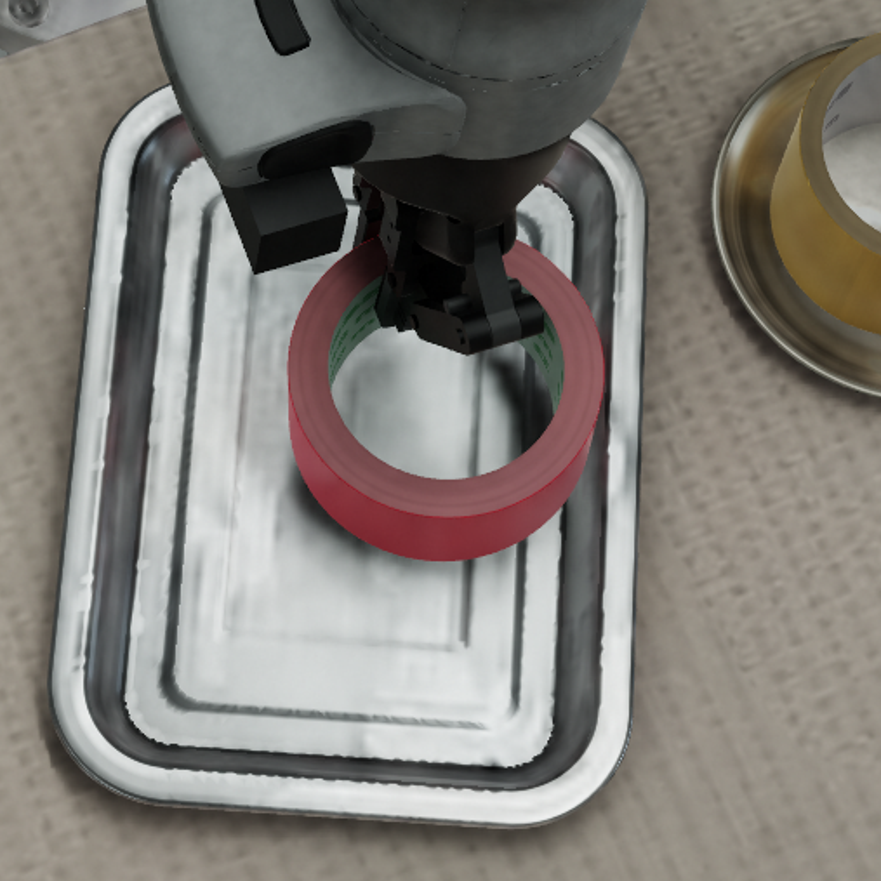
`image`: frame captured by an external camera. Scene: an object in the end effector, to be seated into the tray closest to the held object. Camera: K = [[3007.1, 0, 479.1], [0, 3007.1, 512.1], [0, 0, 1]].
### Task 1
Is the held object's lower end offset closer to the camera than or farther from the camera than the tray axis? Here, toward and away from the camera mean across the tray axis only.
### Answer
farther
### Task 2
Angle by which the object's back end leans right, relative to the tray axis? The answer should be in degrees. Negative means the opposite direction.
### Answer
-1
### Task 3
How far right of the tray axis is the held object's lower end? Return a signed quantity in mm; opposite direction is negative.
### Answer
+26
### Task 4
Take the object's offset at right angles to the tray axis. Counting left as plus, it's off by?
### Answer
-26 mm
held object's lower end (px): [440, 417]
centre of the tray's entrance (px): [359, 434]
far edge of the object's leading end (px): [461, 278]
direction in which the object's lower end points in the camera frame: [-0.05, 0.32, 0.95]
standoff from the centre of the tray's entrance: 3 mm
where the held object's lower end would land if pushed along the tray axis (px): [440, 420]
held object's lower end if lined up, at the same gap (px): [359, 431]
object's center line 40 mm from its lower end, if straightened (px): [449, 371]
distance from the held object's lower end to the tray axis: 28 mm
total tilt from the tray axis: 2°
